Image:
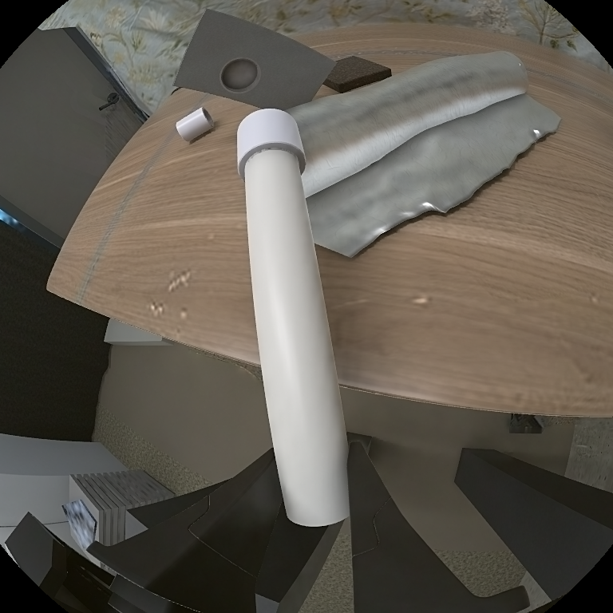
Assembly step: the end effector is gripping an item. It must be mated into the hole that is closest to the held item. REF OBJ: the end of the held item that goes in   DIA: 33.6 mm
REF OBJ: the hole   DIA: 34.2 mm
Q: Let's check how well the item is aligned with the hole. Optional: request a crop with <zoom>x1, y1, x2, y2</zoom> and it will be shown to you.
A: <zoom>120, 10, 460, 350</zoom>
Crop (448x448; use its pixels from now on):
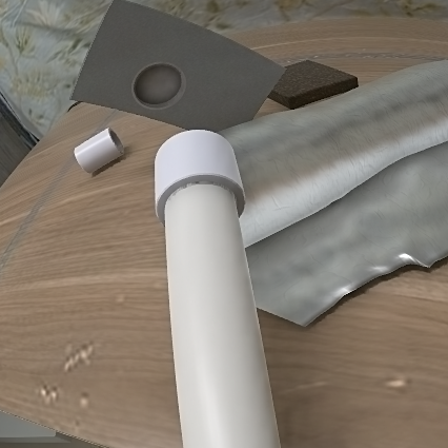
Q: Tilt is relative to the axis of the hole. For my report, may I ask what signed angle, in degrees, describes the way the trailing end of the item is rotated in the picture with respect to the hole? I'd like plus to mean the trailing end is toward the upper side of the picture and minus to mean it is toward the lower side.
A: -11°
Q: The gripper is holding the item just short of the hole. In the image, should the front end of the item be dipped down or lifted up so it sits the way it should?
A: down
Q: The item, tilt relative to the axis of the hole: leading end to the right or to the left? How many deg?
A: 8 degrees right
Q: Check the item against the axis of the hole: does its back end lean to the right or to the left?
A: left
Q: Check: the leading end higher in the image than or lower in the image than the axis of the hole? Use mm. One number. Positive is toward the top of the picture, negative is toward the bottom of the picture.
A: -8.7
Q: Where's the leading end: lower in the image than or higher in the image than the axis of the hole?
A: lower
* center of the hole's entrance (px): (159,86)
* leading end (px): (194,160)
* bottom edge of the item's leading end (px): (197,188)
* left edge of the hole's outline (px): (133,91)
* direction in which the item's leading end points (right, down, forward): [-0.15, -0.96, 0.25]
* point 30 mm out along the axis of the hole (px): (164,95)
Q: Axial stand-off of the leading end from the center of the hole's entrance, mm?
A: Hard to tell from nearly end-on: about 106 to 134 mm. A side view would help.
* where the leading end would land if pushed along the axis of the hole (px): (160,97)
